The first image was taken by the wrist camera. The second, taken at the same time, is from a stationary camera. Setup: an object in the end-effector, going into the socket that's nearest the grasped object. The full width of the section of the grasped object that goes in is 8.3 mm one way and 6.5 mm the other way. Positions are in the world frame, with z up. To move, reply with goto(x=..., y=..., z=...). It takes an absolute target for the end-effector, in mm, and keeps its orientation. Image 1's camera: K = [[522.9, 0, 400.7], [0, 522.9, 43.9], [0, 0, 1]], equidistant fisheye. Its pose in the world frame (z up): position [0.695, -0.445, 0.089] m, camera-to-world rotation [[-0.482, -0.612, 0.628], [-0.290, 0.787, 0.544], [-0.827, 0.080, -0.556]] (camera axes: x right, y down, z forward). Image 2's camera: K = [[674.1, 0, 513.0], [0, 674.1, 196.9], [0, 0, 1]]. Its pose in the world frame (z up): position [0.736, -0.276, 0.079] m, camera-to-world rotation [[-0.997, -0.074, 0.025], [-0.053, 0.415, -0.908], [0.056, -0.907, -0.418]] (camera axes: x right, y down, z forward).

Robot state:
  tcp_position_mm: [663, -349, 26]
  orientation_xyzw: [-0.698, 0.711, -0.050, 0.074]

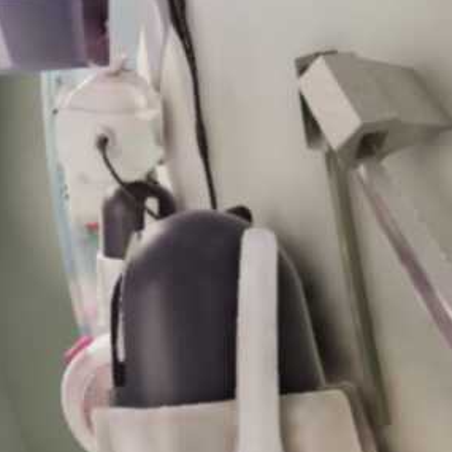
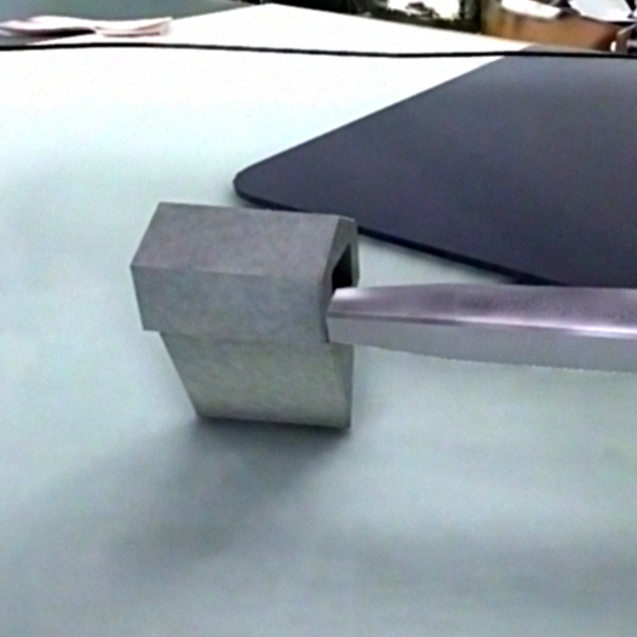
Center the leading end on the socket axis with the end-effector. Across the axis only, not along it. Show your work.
Now at [663, -349, 26]
Move by [0, -8, 1]
x: 663 + 0 = 663
y: -349 - 8 = -357
z: 26 + 1 = 27
So: goto(x=663, y=-357, z=27)
